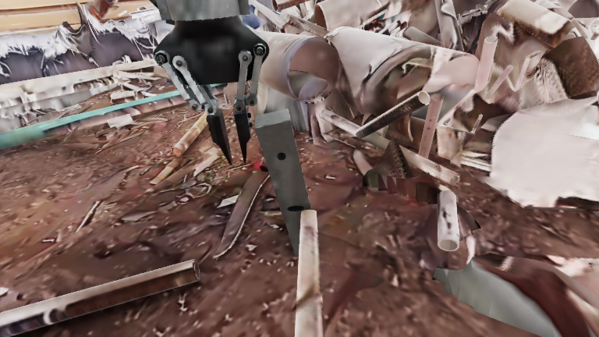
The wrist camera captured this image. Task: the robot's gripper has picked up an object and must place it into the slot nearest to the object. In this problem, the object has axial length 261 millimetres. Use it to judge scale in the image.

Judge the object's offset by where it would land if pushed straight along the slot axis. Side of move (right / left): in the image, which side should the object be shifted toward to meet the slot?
Left
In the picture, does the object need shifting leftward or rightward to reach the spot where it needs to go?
It needs shifting leftward.
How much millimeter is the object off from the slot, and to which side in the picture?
11.3 mm to the right
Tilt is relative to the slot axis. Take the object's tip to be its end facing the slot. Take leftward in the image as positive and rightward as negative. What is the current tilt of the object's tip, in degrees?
-6°
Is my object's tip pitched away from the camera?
Yes.
